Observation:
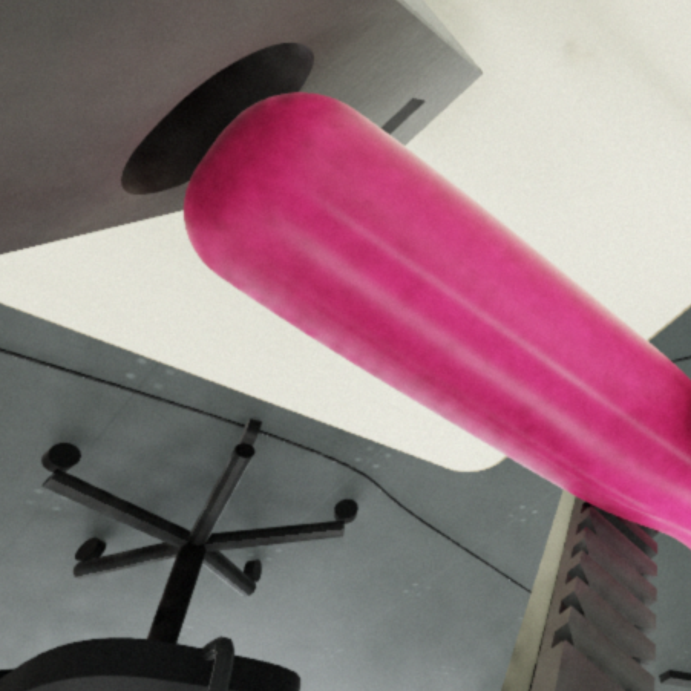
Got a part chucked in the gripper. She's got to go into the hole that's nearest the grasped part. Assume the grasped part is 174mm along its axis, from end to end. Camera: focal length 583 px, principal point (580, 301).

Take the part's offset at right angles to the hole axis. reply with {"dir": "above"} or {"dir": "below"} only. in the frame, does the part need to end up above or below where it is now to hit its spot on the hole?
{"dir": "above"}
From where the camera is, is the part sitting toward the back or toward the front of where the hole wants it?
front
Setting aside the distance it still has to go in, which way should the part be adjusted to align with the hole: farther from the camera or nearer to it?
Farther
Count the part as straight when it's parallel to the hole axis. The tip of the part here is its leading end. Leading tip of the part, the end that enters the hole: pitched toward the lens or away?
Toward the lens
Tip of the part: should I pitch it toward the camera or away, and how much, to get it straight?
Away, 4°
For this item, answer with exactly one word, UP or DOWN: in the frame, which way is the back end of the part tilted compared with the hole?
UP
